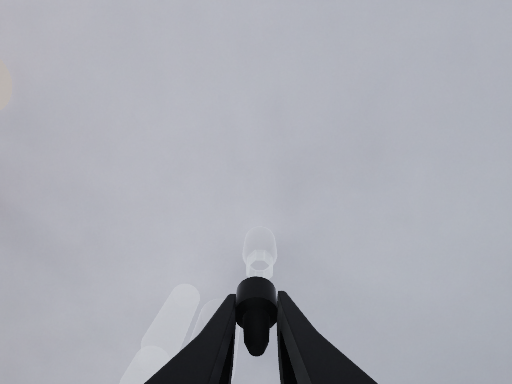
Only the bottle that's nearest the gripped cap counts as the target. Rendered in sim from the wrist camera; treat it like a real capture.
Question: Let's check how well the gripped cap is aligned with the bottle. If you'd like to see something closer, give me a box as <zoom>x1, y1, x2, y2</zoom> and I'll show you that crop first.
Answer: <zoom>180, 224, 340, 384</zoom>
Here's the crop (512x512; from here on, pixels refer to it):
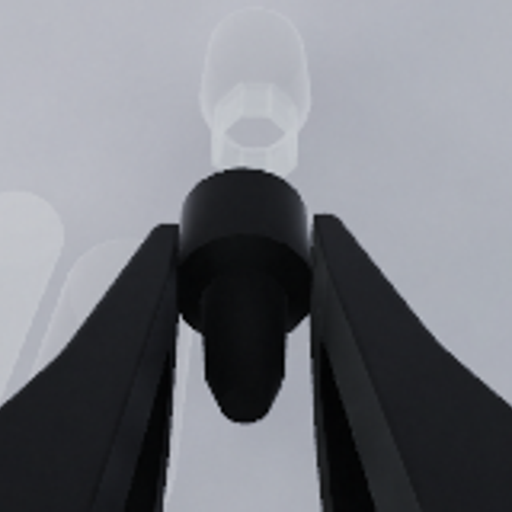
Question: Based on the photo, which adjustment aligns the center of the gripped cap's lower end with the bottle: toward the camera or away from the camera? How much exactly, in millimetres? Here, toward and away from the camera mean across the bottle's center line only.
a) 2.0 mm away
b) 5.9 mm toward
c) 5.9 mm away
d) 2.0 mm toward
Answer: b
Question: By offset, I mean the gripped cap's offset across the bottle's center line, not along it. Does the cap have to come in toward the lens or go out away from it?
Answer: in
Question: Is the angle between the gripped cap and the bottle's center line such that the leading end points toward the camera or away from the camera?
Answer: toward
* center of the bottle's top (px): [254, 149]
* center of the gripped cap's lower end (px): [243, 220]
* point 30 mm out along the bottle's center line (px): [253, 266]
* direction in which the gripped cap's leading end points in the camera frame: [0.01, -0.32, 0.95]
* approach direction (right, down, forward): [0.02, -0.16, 0.99]
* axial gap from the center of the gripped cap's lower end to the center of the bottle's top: 10.1 mm
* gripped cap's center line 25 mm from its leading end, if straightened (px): [239, 341]
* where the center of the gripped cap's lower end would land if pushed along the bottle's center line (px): [244, 184]
